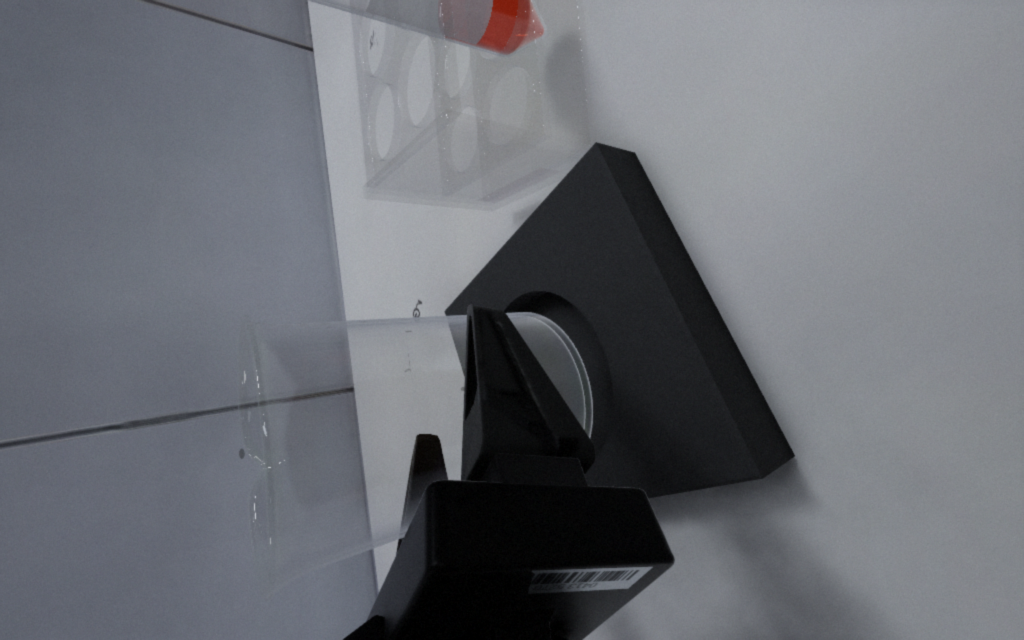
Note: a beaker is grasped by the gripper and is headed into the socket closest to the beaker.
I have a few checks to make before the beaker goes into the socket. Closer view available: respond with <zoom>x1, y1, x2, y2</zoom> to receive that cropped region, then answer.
<zoom>140, 100, 680, 640</zoom>
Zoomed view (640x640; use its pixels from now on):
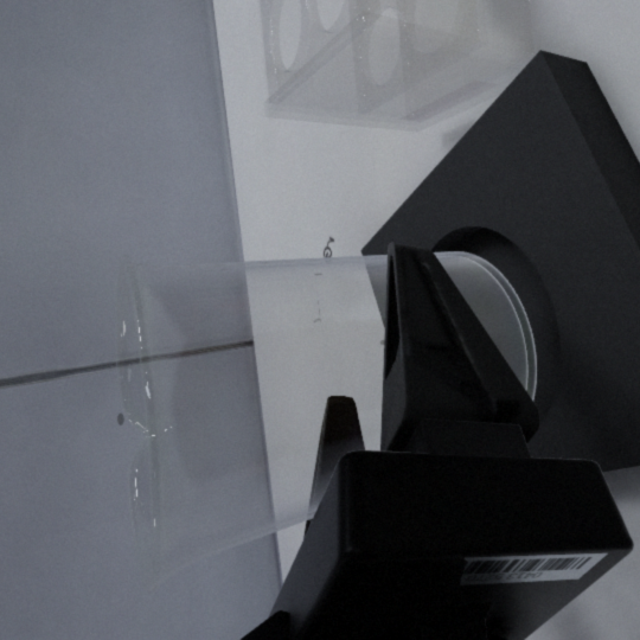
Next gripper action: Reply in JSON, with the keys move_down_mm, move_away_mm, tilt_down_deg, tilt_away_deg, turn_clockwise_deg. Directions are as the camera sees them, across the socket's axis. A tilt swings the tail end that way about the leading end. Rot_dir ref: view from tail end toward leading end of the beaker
{"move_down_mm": -4.9, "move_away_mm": -4.1, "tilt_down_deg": 2, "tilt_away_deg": -1, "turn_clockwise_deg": 0}
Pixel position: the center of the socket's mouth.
(475, 333)
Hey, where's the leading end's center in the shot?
(468, 348)
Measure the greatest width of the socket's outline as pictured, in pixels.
219 px
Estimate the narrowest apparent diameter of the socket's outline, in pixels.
141 px
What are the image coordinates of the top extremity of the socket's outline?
(451, 231)
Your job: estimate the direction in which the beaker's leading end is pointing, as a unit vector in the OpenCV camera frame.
[0.80, -0.05, 0.59]
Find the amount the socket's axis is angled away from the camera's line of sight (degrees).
50.0°
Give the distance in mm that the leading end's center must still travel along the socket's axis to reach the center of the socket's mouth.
1.3 mm
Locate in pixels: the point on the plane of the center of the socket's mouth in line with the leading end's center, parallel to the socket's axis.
(471, 348)
